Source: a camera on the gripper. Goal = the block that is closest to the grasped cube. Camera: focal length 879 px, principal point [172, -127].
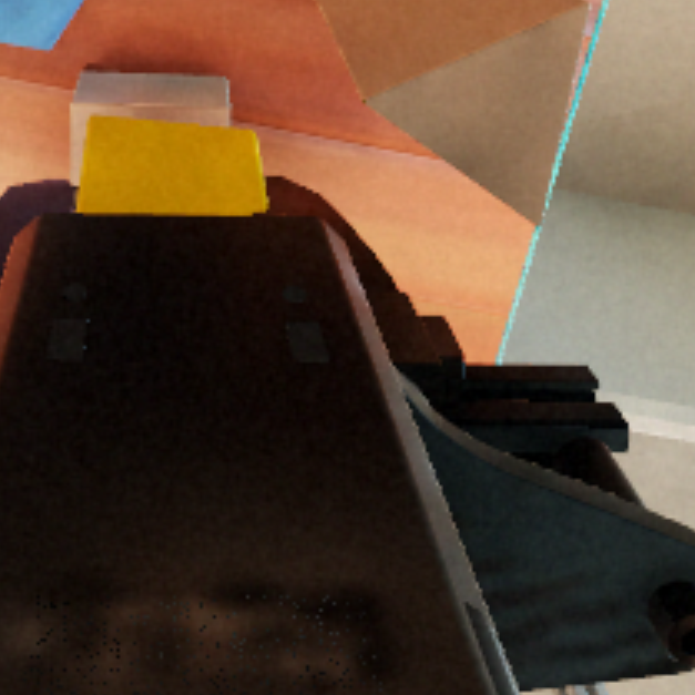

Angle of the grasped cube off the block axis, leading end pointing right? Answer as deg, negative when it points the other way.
-2
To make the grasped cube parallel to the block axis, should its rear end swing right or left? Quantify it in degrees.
Left, 2°
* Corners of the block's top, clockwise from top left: [69, 101], [232, 107], [225, 254], [67, 248]
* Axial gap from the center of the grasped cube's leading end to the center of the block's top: 5.8 mm
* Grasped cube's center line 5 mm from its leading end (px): [162, 207]
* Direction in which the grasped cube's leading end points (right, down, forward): [-0.01, -0.36, 0.93]
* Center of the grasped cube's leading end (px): [162, 186]
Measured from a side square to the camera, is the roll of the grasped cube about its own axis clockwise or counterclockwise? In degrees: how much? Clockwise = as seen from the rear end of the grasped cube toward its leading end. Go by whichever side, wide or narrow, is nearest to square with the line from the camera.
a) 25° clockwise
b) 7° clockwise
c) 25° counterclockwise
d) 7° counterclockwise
b
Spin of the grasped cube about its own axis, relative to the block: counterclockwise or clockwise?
Clockwise
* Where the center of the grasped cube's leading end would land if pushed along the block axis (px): [163, 169]
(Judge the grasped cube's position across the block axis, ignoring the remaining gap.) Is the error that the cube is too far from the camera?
No
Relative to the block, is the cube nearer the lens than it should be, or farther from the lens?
Nearer
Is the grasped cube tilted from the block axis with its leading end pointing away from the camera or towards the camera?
Towards
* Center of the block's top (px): [148, 179]
